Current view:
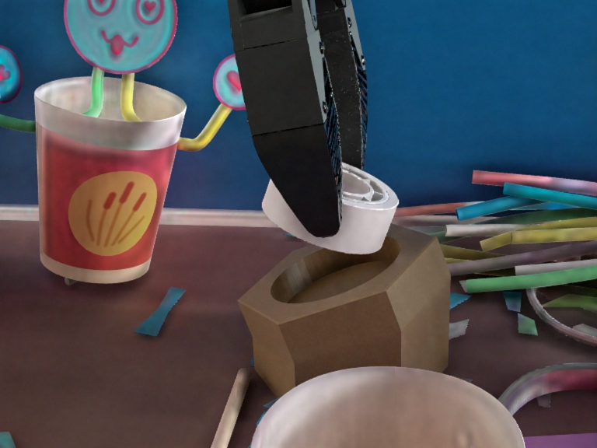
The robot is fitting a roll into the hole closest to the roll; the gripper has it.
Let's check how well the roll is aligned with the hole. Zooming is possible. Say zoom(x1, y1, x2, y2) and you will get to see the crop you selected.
zoom(210, 110, 460, 360)
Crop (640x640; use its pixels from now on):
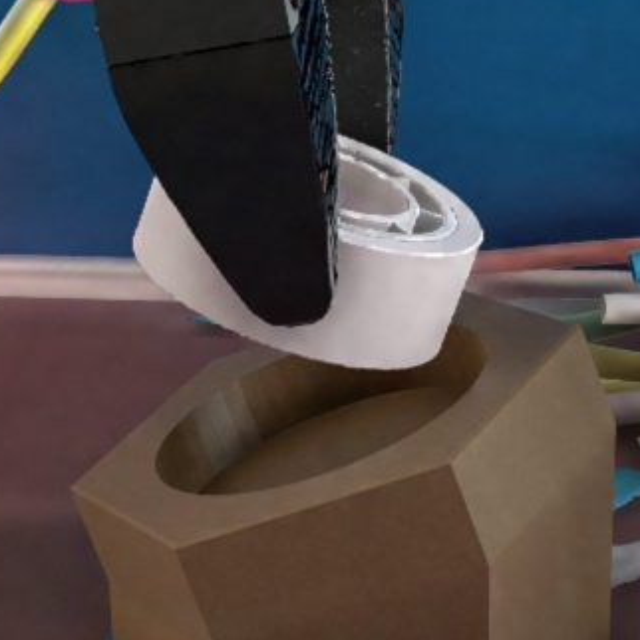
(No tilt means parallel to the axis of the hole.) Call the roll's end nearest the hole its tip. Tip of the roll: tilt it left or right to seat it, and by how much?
Right by 38.4°
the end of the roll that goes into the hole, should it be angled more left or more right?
right
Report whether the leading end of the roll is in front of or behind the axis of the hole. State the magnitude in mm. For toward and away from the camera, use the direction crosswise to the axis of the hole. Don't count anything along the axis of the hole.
2.8 mm in front
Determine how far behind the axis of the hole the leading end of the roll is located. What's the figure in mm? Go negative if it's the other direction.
-2.8
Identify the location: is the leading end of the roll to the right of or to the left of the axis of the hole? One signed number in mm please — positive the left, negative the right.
-1.7
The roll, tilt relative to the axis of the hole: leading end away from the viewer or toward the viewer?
away
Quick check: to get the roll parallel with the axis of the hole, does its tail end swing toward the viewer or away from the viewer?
away
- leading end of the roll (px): (286, 292)
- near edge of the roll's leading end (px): (301, 357)
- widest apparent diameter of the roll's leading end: 324 px
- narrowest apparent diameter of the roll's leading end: 109 px
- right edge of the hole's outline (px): (484, 341)
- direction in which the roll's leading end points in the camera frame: [-0.32, 0.89, 0.34]
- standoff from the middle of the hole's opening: 21.0 mm
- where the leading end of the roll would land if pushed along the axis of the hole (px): (331, 407)
